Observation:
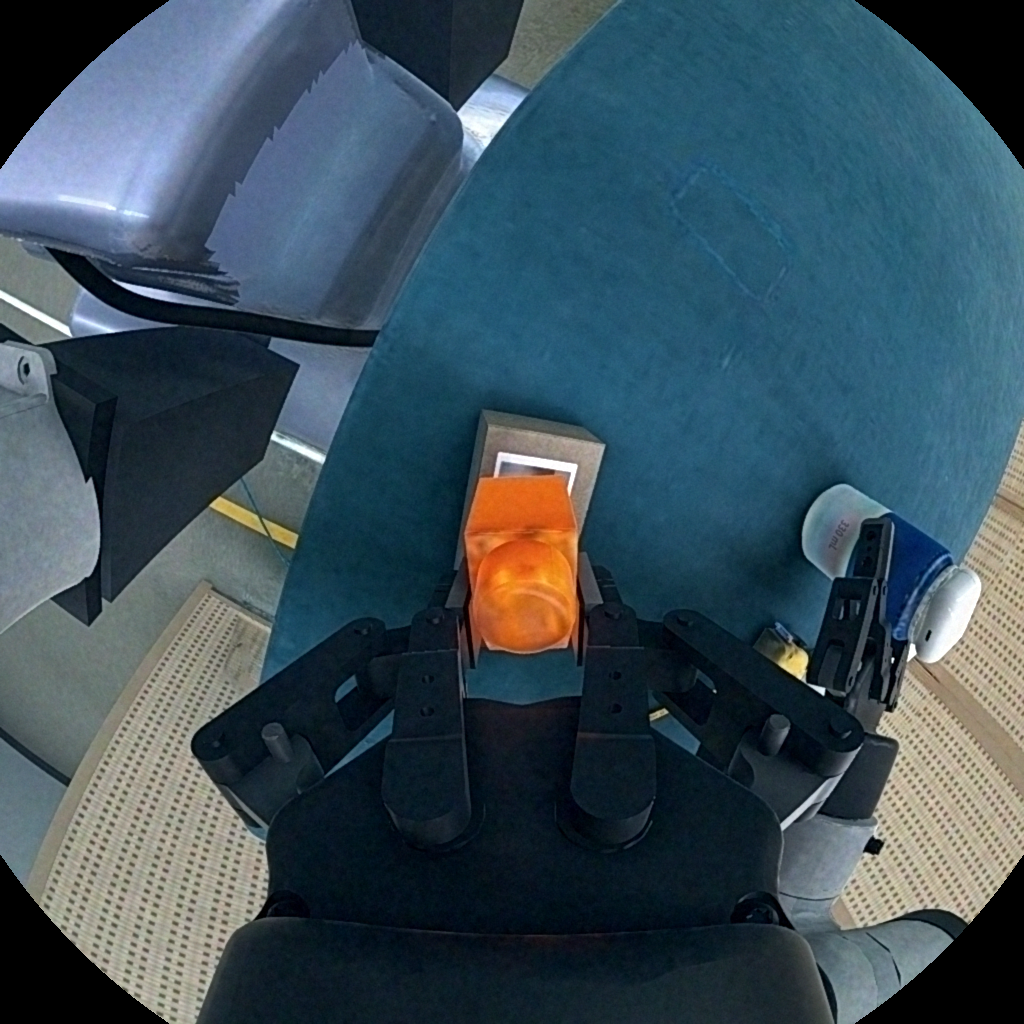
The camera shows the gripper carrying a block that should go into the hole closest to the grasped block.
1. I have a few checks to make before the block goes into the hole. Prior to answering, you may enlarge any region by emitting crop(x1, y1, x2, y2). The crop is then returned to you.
crop(300, 370, 710, 780)
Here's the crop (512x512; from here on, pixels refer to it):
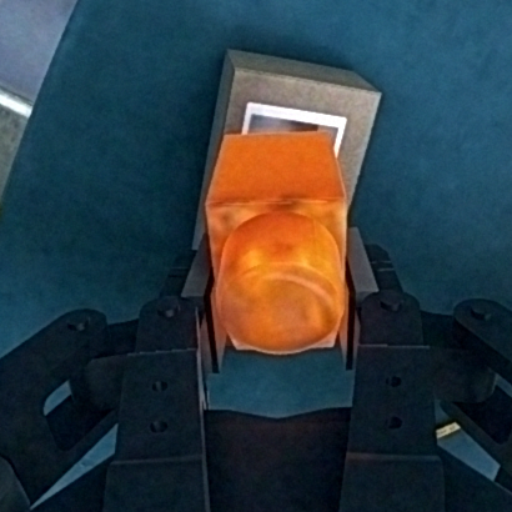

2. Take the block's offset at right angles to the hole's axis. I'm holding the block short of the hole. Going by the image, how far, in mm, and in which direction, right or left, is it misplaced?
1.2 mm, left

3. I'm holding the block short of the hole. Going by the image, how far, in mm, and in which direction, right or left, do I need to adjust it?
1.2 mm, right

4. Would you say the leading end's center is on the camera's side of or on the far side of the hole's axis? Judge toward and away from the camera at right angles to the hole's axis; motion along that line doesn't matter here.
Camera's side

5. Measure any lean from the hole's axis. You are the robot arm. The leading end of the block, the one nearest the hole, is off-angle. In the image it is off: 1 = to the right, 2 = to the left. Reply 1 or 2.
1

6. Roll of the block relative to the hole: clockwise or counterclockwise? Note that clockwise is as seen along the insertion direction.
Counterclockwise
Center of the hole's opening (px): [276, 204]
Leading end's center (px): [281, 228]
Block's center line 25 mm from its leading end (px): [281, 276]
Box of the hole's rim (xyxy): [219, 113, 339, 280]
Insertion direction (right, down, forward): [-0.14, -0.41, 0.90]
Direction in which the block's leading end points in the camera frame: [0.03, -0.42, 0.91]
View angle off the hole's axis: 29°
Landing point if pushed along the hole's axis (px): [268, 190]
